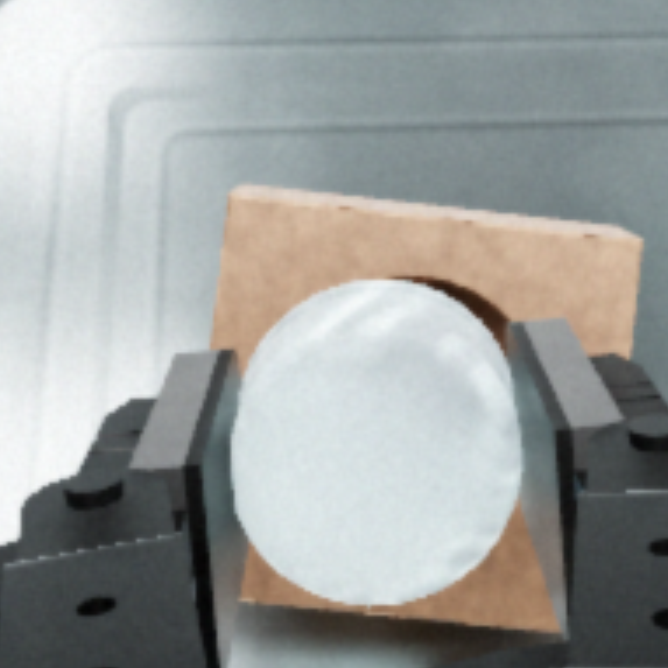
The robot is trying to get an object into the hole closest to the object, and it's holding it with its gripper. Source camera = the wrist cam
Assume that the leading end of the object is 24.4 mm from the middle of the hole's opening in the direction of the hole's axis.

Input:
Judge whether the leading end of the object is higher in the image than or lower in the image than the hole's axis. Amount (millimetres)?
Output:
higher, 6 mm
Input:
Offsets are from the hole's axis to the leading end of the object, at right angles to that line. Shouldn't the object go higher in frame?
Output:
No
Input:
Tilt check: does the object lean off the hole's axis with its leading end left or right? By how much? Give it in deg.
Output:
left, 2°
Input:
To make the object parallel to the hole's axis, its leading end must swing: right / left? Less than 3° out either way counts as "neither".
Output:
neither
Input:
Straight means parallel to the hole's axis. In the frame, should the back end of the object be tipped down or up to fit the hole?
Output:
up
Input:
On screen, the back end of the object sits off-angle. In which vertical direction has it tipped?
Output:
Down
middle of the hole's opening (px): (408, 413)
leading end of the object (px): (377, 411)
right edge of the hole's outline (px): (545, 411)
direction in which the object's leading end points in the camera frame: [-0.07, -0.10, 0.99]
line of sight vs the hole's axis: 13°
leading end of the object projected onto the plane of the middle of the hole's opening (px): (377, 370)
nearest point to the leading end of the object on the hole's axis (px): (412, 460)
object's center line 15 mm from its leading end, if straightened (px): (377, 443)
